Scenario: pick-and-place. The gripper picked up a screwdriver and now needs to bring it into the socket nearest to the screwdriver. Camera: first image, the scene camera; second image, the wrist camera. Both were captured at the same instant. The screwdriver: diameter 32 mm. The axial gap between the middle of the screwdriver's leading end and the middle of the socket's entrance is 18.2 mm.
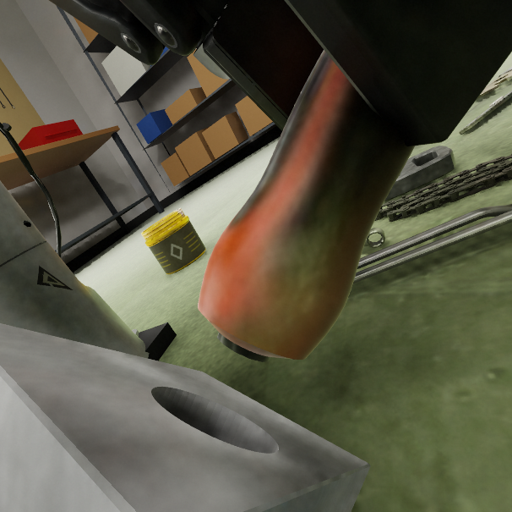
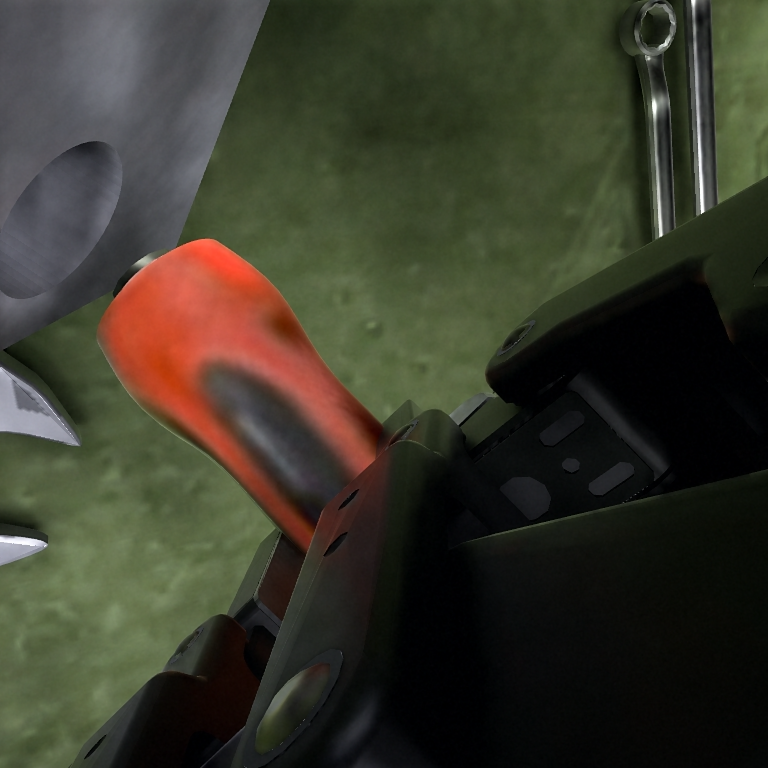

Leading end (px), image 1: x=242, y=347
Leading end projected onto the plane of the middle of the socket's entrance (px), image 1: x=213, y=415
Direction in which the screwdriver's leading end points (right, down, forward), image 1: [-0.40, 0.89, 0.24]

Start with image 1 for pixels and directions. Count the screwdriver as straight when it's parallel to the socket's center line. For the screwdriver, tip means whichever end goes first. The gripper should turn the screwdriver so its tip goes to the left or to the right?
So the tip goes to the right.

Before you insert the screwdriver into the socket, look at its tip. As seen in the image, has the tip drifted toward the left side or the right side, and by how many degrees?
The left side, 3 degrees
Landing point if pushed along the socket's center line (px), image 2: x=62, y=221

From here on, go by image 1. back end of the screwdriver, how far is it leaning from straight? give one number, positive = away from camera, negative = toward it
-14°

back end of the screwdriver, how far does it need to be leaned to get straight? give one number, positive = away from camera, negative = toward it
+14°
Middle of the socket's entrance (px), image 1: x=214, y=416
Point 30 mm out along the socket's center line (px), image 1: x=263, y=303
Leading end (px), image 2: x=144, y=276
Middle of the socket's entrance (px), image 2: x=62, y=222
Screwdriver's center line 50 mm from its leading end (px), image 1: x=344, y=138
